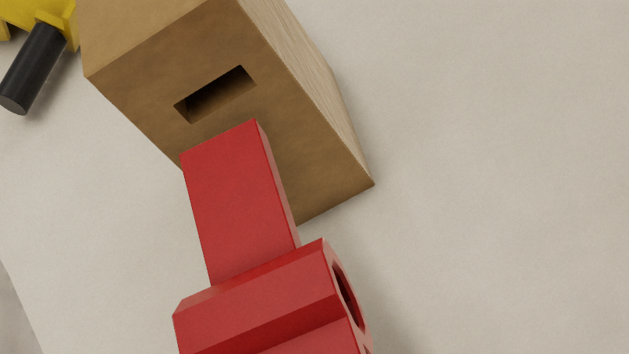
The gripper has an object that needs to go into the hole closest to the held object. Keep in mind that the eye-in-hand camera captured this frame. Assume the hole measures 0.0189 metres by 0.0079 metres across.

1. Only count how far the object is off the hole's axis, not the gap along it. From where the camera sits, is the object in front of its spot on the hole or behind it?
in front
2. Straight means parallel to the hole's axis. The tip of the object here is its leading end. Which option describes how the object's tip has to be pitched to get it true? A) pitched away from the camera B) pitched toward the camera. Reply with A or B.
A
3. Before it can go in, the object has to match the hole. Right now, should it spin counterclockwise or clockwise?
counterclockwise
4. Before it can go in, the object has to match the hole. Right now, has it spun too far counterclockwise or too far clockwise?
clockwise
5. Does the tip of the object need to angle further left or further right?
Further right
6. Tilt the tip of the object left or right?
Right
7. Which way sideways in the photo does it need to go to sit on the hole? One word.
right
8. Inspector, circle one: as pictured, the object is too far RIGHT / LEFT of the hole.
Left
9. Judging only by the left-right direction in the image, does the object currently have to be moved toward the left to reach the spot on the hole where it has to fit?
No
